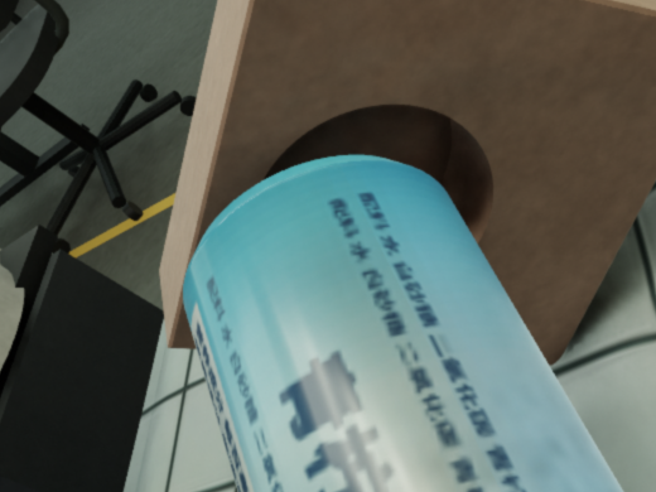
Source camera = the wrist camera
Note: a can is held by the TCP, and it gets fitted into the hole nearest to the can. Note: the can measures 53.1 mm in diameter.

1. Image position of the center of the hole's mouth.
(374, 218)
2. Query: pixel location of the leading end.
(313, 242)
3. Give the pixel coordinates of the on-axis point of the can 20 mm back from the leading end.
(350, 327)
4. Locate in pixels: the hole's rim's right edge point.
(490, 167)
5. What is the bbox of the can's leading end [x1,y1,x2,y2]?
[189, 150, 429, 318]
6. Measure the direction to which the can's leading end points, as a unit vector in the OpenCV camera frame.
[-0.34, -0.72, 0.60]
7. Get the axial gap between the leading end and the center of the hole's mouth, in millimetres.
16
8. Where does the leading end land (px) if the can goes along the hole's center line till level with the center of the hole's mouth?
(296, 197)
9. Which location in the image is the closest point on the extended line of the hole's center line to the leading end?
(396, 262)
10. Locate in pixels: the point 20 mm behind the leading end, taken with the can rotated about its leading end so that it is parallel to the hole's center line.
(339, 309)
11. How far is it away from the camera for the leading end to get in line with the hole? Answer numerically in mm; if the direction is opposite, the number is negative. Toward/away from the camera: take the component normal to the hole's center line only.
+13
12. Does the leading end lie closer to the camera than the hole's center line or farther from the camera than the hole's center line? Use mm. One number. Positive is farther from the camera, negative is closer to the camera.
-13
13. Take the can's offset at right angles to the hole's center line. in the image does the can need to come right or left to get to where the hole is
right
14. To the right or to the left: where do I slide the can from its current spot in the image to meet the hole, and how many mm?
To the right, 13 mm
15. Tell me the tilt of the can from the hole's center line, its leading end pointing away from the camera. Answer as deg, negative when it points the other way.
-17.0
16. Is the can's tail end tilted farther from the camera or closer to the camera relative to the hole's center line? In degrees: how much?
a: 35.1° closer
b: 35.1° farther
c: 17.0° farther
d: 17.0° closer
c
